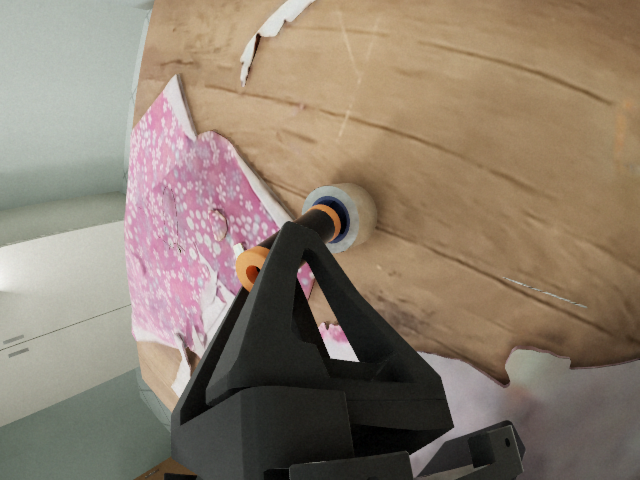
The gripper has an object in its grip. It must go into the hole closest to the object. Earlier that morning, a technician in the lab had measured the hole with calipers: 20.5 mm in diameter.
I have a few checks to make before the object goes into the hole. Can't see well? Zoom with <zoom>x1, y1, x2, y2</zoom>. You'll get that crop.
<zoom>230, 120, 420, 310</zoom>
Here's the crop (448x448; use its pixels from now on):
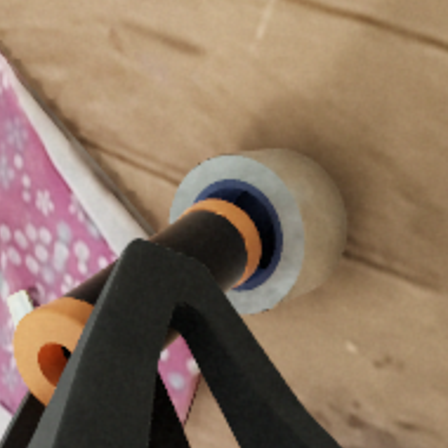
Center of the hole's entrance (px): (233, 235)
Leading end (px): (220, 242)
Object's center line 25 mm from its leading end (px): (161, 287)
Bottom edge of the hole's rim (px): (246, 282)
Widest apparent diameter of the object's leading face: 90 px
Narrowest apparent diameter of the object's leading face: 76 px
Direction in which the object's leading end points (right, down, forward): [0.43, -0.37, 0.82]
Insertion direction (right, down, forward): [0.56, -0.20, 0.81]
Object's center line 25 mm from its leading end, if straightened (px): (145, 263)
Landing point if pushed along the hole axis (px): (227, 239)
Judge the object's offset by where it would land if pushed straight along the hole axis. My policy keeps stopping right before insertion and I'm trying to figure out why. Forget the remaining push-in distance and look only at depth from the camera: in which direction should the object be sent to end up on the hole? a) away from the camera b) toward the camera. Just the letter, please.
b
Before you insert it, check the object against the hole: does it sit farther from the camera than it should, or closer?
Farther
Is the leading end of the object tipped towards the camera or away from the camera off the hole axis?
Away
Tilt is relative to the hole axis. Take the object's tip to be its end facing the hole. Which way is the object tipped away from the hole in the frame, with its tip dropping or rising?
rising
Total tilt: 12°
